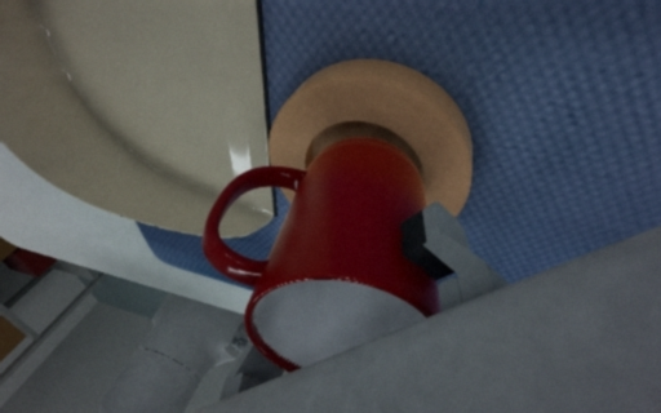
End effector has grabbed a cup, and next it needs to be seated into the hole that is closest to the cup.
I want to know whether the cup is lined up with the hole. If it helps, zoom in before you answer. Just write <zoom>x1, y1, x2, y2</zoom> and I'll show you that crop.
<zoom>150, 20, 540, 410</zoom>
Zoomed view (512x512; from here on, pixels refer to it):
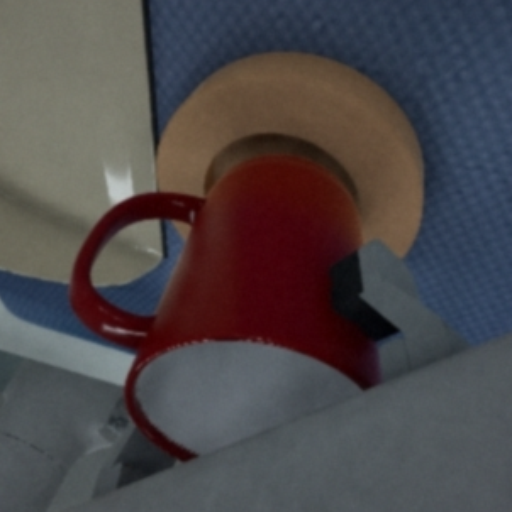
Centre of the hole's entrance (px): [278, 205]
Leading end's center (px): [280, 218]
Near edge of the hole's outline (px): [305, 140]
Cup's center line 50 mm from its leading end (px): [268, 302]
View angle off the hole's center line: 39 degrees
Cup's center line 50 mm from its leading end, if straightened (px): [244, 305]
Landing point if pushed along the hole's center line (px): [284, 206]
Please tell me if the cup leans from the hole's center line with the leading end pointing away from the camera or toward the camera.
Away
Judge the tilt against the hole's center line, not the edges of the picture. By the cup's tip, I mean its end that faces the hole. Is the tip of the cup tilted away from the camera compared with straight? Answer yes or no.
yes
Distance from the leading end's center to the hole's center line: 3 mm
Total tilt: 10 degrees
